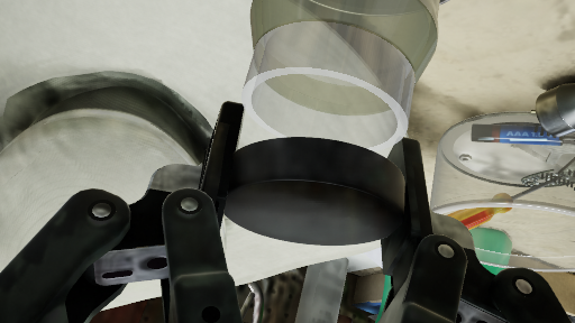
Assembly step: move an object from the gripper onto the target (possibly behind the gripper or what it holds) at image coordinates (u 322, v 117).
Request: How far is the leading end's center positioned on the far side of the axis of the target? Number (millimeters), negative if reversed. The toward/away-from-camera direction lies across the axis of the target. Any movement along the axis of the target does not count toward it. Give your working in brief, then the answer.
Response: Leading end at [313, 179], target at [322, 117]
Gap along the axis ≈ 6.4 mm
Pushed straight on, it lands at [318, 159]
Its miss has a component of 42.0 px further from the camera
Scale that way ≈ 1.63 px/mm
Offset = 42.0 / 1.63 = 25.8 mm
Answer: 25.8

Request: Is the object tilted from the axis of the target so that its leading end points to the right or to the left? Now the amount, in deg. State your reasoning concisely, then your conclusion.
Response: Leading end at [313, 179]
10 mm back along its center line: [310, 213]
If it were straight, that would be at [305, 213]
The difference has a component of 4.6 px to the right
At about 3.68 px/mm, that's 4.6 / 3.68 = 1.2 mm
Its back end leans asin(1.2 / 10) = 7° that way, so its leading end points to the left
Answer: Left, 7 deg

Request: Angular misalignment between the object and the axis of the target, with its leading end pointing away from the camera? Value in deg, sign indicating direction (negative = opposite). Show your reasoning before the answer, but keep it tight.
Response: If it were straight, the object would be seen about 69° from end-on
It's seen about 66° from end-on
Its back end leans 69 - 66 = 3° nearer to the camera, so its leading end points further from the camera
Answer: 3

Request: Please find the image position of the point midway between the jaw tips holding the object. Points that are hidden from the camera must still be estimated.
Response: [314, 135]

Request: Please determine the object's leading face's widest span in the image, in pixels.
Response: 180 px

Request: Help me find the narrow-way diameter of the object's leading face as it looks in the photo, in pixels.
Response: 75 px

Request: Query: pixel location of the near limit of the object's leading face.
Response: [323, 137]

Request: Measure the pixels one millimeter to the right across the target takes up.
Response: 4.2

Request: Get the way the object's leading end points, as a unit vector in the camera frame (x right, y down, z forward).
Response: [0.11, -0.89, 0.44]

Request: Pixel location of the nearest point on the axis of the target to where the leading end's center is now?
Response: [317, 140]
